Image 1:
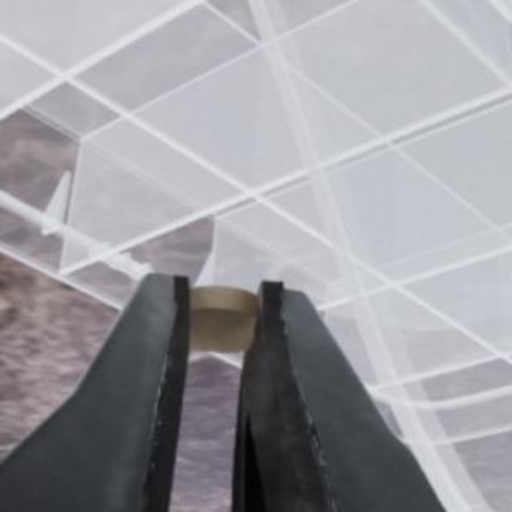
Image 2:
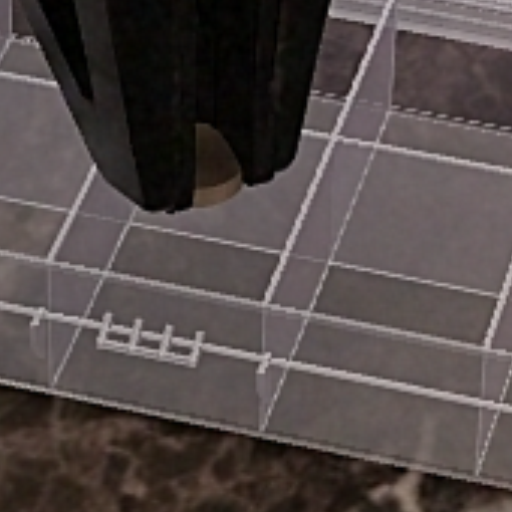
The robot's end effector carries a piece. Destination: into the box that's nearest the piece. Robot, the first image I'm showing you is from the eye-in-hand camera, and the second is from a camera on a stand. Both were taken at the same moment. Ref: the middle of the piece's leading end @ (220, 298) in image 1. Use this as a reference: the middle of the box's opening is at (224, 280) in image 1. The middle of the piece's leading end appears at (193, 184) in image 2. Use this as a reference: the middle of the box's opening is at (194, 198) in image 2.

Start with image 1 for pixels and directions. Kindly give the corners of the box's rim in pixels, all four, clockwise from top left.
(63, 275), (251, 197), (389, 285), (203, 344)
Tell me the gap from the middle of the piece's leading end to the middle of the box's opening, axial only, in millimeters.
2.3 mm
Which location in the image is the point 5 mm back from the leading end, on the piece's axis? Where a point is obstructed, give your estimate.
(217, 337)
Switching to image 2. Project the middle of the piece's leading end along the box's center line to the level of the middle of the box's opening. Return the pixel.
(192, 200)
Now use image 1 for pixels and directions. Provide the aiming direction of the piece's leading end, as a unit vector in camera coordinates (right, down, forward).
[0.06, -0.90, 0.43]
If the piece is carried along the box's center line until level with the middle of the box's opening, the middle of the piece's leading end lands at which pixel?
(222, 280)
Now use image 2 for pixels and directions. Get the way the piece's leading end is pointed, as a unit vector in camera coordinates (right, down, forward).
[-0.02, 0.79, 0.61]
